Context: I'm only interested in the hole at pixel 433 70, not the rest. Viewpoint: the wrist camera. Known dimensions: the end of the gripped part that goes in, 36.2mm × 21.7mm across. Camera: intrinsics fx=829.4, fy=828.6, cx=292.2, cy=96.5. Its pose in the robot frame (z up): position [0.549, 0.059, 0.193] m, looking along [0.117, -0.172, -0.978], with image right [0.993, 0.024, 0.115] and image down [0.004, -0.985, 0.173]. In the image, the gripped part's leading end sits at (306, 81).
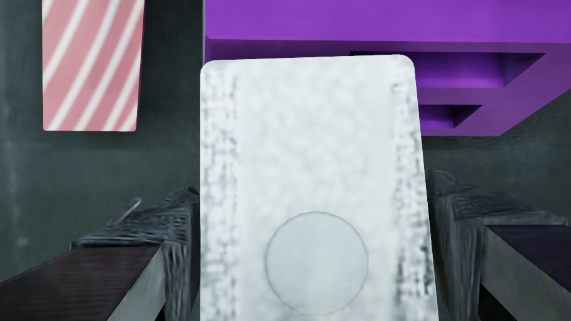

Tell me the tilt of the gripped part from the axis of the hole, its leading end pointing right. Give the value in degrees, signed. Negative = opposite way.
-0.7
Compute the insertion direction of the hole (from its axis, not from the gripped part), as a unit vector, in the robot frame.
[0.00, 0.90, -0.44]
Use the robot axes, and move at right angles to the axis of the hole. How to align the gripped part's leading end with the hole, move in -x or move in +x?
+x
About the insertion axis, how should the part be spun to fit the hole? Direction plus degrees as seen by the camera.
CW 6.6°
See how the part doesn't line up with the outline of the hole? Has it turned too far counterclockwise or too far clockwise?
counterclockwise
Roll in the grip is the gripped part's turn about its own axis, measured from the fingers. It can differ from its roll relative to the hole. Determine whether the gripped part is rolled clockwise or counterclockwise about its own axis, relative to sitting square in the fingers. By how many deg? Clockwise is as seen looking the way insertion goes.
Counterclockwise, 1.5°
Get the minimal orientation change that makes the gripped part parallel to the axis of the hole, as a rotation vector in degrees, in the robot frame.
[5, 0, 0]
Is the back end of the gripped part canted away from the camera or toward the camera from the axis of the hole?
Toward
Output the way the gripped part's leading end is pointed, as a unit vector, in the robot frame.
[0.01, 0.85, -0.52]
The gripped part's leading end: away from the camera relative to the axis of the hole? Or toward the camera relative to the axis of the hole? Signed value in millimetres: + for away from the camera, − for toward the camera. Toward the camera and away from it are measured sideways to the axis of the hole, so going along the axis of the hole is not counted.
-13.3
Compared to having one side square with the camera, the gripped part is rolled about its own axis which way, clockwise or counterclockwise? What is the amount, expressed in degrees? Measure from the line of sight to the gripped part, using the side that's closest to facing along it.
Clockwise, 1.3°
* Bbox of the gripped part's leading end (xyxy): [201, 53, 411, 105]
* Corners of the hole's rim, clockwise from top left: (350, 51), (546, 52), (504, 87), (331, 86)
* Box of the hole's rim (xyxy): [331, 51, 546, 87]
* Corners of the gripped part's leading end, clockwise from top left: (201, 60), (411, 53), (397, 99), (213, 105)
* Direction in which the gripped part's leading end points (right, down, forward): [-0.03, -0.93, 0.36]
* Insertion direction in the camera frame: [-0.03, -0.96, 0.28]
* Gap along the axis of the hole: 4.7 mm
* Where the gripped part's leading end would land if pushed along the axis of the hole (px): (305, 56)
